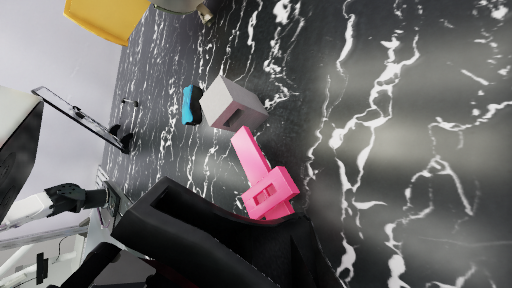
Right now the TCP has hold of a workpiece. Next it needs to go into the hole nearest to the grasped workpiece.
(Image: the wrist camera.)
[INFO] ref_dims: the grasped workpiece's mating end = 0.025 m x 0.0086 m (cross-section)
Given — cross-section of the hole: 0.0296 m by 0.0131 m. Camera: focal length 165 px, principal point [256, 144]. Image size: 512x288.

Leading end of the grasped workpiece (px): [239, 133]
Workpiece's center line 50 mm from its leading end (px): [256, 168]
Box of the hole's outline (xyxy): [222, 108, 245, 127]
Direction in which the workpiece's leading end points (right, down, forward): [-0.41, -0.76, 0.50]
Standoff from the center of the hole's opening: 15.4 mm
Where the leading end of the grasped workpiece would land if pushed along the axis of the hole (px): [234, 123]
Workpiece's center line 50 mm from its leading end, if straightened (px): [257, 169]

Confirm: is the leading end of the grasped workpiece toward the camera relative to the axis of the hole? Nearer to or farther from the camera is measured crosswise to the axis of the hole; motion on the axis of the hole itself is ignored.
No

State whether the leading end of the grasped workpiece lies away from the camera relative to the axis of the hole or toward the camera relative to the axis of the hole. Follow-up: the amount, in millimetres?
Away, 9.4 mm

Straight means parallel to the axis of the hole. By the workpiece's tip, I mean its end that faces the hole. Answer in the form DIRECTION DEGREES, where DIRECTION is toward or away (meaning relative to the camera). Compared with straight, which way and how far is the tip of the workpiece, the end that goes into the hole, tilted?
away 5
